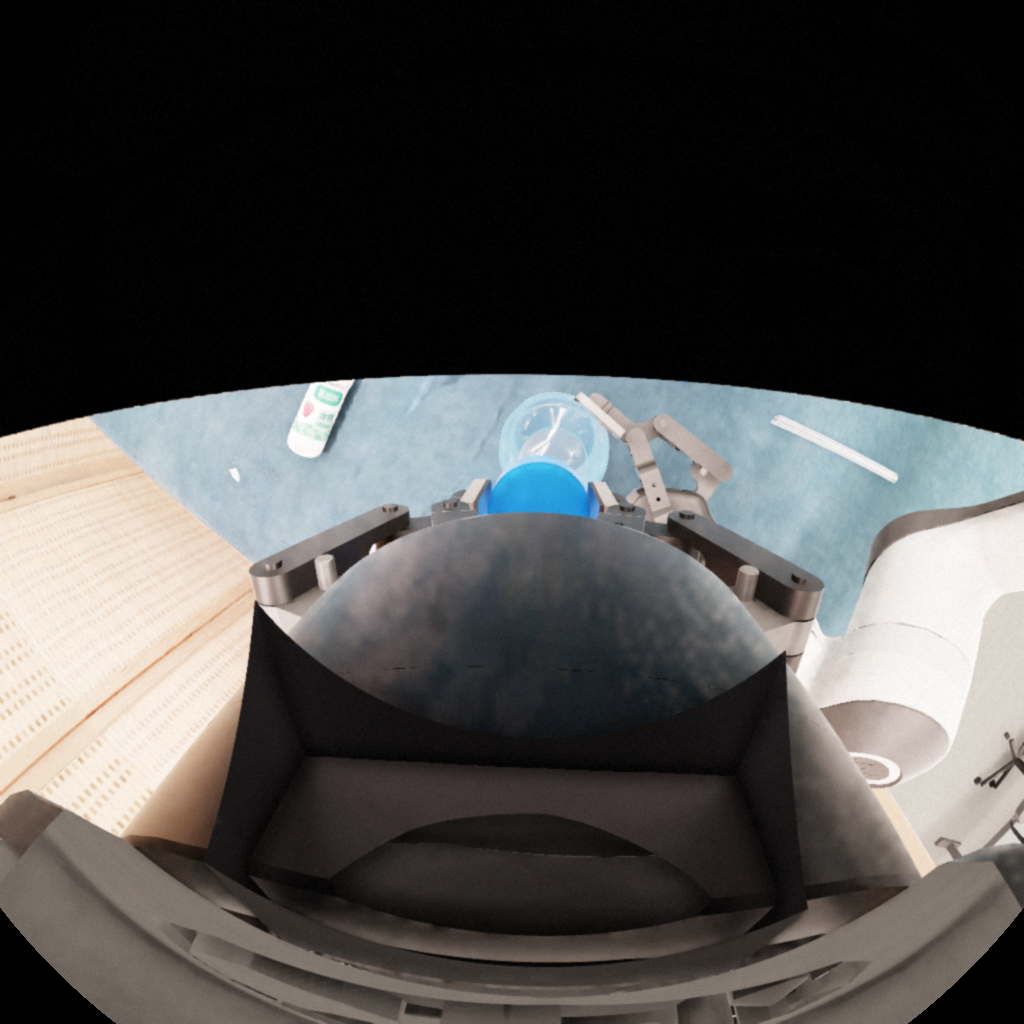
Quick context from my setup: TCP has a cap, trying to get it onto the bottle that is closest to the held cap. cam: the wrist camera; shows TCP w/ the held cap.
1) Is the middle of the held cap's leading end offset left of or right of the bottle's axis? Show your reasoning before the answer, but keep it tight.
Leading end at [539, 502], bottle at [553, 465]
Gap along the axis ≈ 24.6 mm
Pushed straight on, it lands at [541, 490]
Its miss has a component of 11.5 px left
Scale that way ≈ 2.09 px/mm
Offset = 11.5 / 2.09 = 5.5 mm
Answer: Left
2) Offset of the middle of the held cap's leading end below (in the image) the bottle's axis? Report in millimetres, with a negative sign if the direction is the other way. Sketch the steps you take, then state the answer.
Leading end at [539, 502], bottle at [553, 465]
Gap along the axis ≈ 24.6 mm
Pushed straight on, it lands at [541, 490]
Its miss has a component of 25.8 px down in the image
Scale that way ≈ 2.06 px/mm
Offset = 25.8 / 2.06 = 12.5 mm
Answer: 12.5
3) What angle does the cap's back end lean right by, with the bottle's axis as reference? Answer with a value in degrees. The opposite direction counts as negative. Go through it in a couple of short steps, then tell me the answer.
Leading end at [539, 502]
10 mm back along its center line: [539, 508]
If it were straight, that would be at [538, 508]
The difference has a component of 0.6 px right
At about 2.47 px/mm, that's 0.6 / 2.47 = 0.2 mm
Its back end leans asin(0.2 / 10) = 1° that way, so its leading end points left
Answer: 1
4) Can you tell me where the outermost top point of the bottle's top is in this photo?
[553, 429]
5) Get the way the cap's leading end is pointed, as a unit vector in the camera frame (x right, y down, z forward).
[0.07, -0.25, 0.97]
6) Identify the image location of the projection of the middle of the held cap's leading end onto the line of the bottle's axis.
[552, 473]
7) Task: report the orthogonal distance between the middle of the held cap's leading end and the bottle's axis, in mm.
13.7
